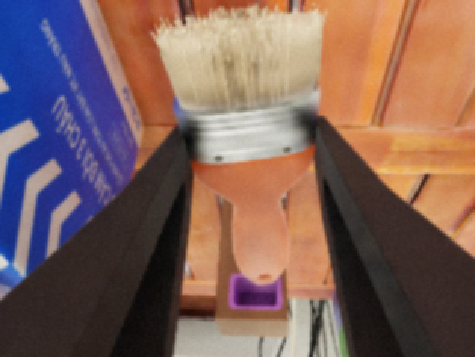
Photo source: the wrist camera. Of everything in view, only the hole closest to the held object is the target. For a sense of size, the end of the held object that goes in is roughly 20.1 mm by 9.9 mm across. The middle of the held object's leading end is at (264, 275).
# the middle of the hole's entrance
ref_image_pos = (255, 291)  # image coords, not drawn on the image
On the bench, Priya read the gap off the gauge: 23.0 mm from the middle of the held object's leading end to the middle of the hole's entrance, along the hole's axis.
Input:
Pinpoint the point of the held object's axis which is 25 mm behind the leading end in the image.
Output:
(262, 256)
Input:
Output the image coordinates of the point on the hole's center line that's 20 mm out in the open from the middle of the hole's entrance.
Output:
(253, 278)
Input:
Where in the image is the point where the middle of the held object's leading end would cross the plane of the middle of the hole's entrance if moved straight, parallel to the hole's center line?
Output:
(265, 290)
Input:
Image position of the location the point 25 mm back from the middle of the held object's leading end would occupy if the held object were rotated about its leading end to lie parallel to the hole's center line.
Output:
(262, 257)
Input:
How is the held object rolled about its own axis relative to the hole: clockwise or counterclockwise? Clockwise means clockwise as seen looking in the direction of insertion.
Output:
Counterclockwise
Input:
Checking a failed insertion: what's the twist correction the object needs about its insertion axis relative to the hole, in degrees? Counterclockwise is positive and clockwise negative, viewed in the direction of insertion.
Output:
-7°
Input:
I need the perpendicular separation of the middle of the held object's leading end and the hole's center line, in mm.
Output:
5.2 mm
